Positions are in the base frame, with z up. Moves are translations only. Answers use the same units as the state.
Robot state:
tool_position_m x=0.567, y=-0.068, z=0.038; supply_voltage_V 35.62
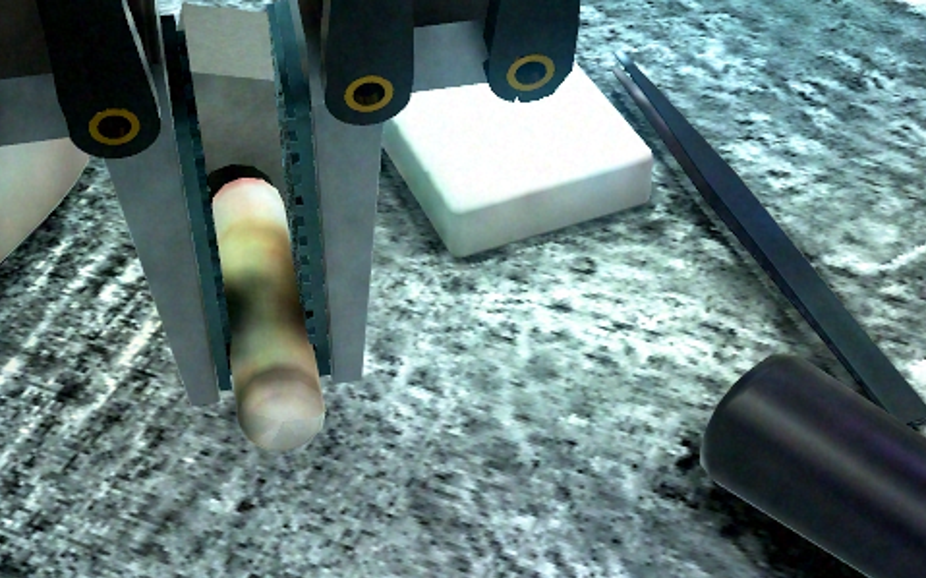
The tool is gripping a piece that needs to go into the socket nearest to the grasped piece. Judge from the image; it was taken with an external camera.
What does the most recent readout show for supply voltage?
35.62 V
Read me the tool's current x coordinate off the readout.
0.567 m
